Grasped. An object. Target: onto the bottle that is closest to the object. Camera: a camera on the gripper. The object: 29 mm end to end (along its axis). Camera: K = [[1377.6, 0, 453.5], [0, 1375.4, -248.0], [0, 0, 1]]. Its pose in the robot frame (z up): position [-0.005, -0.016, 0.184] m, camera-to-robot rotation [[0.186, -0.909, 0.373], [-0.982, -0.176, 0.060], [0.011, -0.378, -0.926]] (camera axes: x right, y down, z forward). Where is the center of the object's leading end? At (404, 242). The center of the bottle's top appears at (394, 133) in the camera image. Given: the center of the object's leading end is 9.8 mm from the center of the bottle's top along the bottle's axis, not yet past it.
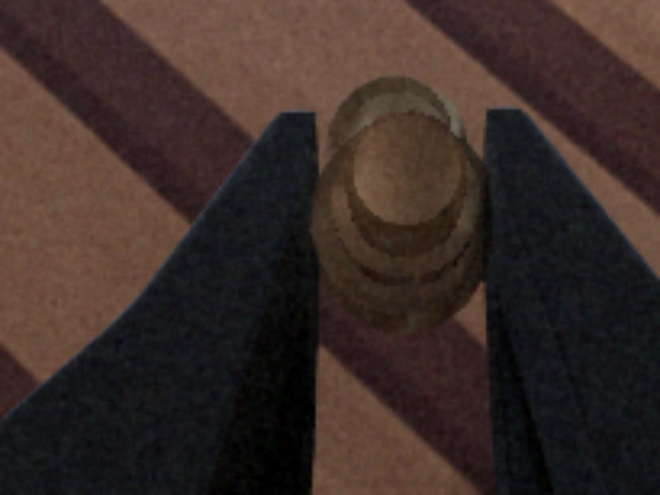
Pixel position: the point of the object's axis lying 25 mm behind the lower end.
(405, 182)
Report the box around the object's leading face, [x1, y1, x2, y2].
[319, 156, 488, 333]
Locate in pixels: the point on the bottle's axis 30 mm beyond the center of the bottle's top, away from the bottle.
(382, 82)
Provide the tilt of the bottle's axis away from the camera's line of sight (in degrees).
7 deg
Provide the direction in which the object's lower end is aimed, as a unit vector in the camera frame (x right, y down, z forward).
[-0.03, 0.47, 0.88]
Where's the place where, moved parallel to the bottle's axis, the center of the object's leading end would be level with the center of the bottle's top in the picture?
(406, 247)
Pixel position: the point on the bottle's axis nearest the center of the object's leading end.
(390, 119)
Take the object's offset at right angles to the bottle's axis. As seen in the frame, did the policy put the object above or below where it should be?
Below
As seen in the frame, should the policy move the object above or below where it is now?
Above
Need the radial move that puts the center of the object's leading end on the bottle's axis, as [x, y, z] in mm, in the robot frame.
[9.4, 3.1, 0.0]
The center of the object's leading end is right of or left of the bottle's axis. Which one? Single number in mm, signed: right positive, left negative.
+1.3
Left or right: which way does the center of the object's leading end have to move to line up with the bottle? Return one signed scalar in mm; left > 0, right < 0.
+1.3
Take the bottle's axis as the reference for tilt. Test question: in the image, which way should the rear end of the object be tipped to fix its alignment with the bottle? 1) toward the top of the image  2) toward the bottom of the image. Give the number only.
2
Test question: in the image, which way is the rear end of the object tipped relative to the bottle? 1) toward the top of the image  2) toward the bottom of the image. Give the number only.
1
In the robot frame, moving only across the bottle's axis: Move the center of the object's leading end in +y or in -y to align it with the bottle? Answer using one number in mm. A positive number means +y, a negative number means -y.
+3.1
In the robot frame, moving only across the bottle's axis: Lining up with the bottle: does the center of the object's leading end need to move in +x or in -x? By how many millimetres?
+x, 9.4 mm
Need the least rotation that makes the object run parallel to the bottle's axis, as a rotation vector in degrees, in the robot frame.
[0, -6, 0]
